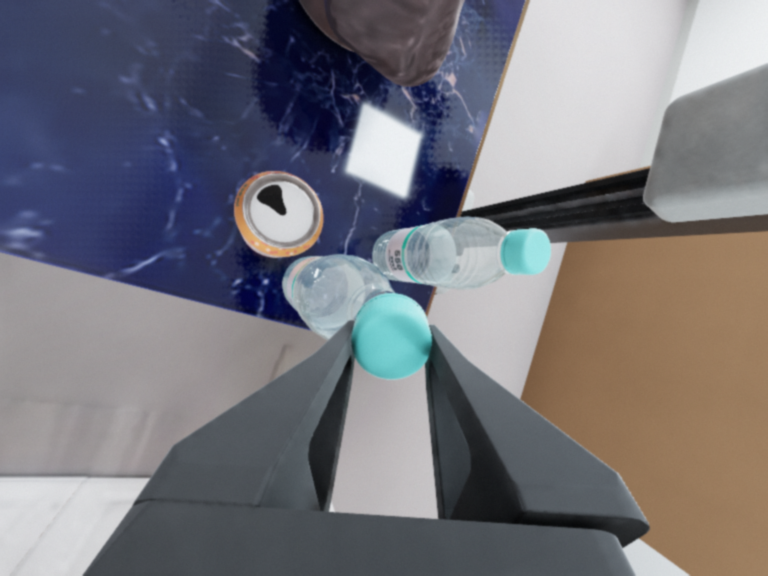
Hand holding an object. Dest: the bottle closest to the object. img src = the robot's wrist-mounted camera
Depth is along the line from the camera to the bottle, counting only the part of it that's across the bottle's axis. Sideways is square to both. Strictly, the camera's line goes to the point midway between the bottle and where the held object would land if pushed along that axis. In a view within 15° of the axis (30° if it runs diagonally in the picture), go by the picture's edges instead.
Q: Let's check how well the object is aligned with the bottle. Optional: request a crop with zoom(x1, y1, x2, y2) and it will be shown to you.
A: zoom(290, 230, 470, 410)
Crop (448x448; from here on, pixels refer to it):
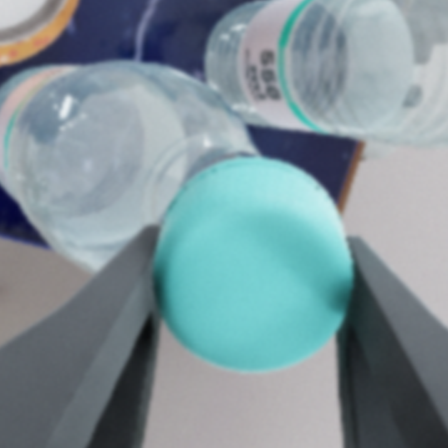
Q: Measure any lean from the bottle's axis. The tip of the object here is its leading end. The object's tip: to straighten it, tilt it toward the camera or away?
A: Toward, by 19.3°.
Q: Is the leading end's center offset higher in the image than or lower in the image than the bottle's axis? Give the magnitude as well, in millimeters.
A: Lower, 3.9 mm
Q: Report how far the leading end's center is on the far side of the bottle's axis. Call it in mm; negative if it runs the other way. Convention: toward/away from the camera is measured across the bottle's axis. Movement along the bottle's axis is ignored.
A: -6.9
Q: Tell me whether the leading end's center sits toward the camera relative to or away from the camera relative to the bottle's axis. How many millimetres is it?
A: Toward, 6.9 mm
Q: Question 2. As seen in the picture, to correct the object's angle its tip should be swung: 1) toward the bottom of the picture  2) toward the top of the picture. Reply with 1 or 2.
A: 1
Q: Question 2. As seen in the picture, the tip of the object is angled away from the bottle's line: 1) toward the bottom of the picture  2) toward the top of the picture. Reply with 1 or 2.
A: 2
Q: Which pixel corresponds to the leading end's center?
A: (251, 243)
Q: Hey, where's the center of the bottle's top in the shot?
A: (212, 203)
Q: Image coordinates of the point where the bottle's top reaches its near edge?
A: (150, 174)
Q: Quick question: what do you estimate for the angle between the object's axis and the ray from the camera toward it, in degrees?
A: 24.7°
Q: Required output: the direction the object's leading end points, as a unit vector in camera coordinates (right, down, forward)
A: [0.02, -0.28, 0.96]
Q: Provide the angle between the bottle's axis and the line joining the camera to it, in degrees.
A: 26.1°
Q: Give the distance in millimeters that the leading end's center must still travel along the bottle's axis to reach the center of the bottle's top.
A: 34.6 mm
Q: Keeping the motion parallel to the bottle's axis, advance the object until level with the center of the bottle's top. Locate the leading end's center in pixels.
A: (179, 207)
